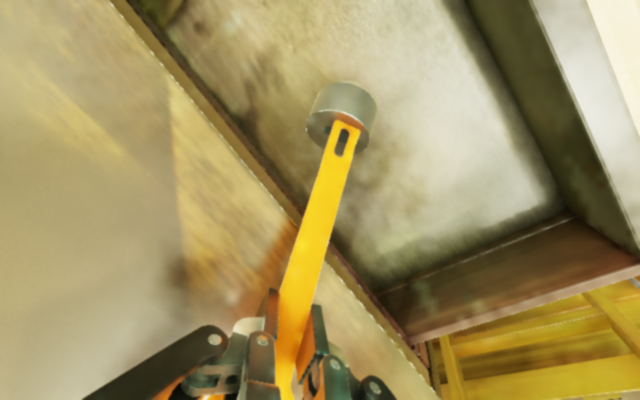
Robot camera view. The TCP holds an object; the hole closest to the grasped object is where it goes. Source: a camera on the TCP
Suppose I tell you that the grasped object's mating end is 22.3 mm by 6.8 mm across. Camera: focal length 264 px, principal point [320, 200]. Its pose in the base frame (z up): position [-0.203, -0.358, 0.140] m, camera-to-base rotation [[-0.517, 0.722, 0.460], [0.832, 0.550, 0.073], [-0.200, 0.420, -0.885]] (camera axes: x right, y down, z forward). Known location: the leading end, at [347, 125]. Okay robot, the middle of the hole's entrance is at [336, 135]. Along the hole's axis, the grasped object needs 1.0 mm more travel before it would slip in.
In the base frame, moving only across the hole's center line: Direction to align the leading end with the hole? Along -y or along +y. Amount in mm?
-y, 3 mm

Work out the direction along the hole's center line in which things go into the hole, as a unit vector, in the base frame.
[-0.60, -0.21, -0.78]

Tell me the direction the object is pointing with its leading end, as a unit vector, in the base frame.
[-0.58, -0.22, -0.78]

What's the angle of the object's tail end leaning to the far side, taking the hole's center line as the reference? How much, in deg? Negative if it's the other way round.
-1

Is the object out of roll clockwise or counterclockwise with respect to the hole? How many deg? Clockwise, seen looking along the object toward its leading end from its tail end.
Counterclockwise, 6 deg

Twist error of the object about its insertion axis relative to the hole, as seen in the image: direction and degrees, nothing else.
counterclockwise 6°

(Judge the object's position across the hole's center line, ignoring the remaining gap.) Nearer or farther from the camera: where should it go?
farther
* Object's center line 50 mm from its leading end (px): [331, 178]
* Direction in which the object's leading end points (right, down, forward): [0.28, -0.87, 0.41]
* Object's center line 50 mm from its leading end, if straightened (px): [330, 178]
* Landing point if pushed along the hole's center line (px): [347, 124]
